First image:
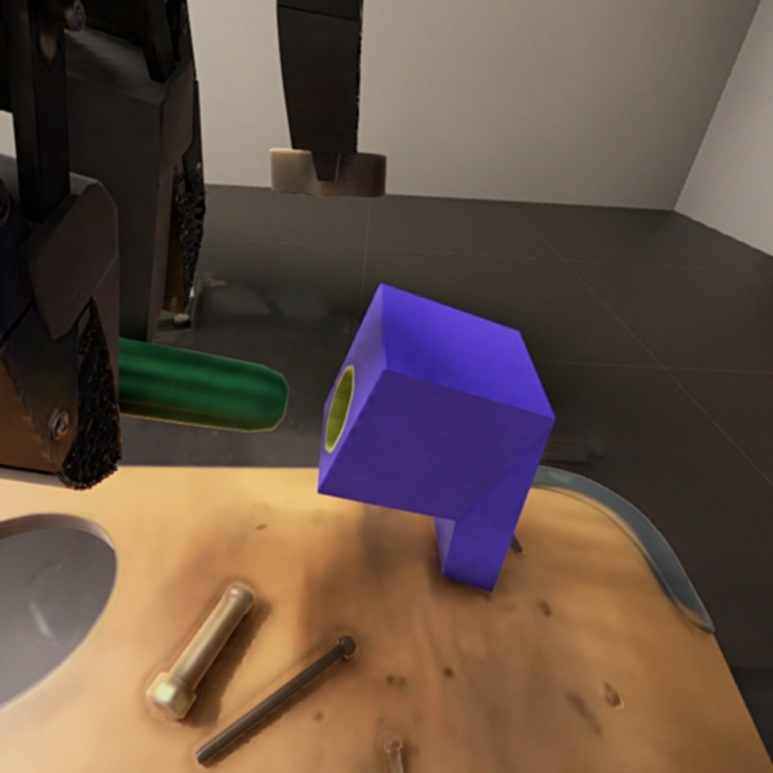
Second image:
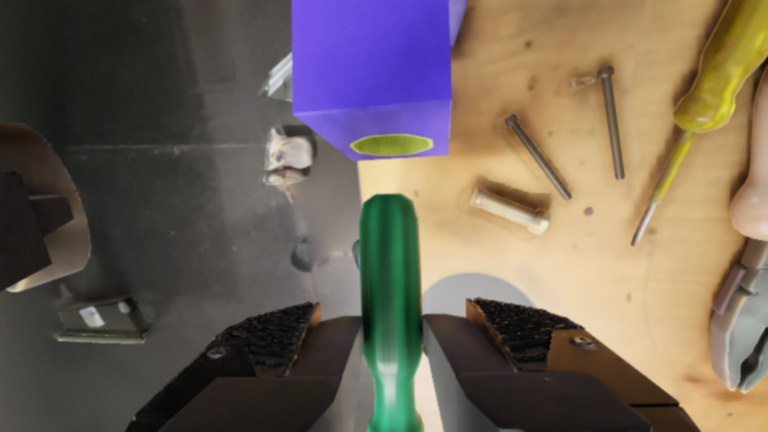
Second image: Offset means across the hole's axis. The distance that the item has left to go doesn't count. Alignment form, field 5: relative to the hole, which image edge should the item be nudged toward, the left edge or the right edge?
Right edge
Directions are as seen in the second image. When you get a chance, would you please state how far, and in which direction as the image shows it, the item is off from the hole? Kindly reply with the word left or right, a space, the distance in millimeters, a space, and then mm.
left 1.8 mm
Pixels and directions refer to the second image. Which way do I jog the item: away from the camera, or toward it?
toward
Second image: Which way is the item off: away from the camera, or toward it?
away
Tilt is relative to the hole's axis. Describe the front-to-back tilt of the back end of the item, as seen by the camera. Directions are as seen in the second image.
Leaning away from the camera
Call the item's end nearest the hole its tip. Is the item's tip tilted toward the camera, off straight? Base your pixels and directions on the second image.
Yes.
